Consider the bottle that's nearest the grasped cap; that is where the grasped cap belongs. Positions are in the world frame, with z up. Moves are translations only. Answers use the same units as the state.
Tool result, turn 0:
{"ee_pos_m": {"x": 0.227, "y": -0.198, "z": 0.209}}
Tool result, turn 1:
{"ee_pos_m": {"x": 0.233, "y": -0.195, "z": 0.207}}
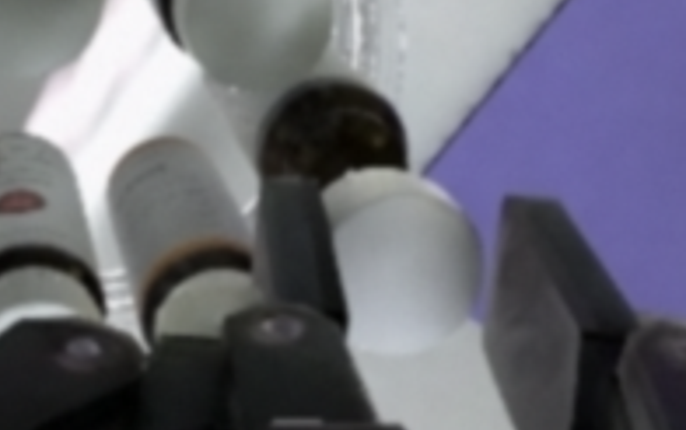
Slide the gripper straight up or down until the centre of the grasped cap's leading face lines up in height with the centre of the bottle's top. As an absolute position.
{"x": 0.233, "y": -0.195, "z": 0.180}

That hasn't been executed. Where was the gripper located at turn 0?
{"x": 0.227, "y": -0.198, "z": 0.209}

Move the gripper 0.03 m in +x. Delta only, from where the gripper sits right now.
{"x": 0.030, "y": 0.000, "z": 0.000}
